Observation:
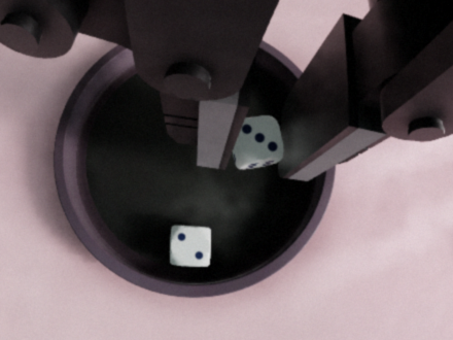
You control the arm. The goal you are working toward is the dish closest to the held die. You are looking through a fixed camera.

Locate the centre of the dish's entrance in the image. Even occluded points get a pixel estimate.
(195,142)
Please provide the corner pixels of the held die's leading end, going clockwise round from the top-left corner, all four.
(228,131), (267,125), (275,164), (235,171)
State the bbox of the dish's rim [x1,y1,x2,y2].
[64, 30, 325, 285]
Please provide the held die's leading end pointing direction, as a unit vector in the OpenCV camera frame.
[-0.19, 0.18, 0.97]
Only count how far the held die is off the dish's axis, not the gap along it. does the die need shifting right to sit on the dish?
no
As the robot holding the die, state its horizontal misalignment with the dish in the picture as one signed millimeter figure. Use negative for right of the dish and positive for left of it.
-15.0 mm
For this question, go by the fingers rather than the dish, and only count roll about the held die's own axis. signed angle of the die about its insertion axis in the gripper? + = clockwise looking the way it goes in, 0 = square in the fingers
-18°
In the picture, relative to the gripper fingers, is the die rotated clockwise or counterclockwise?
It's rotated counterclockwise.
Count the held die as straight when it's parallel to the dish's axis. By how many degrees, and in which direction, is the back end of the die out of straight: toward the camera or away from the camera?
5°, toward the camera
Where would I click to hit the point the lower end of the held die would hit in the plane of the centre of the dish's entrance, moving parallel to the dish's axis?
(248,154)
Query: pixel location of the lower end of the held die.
(252,148)
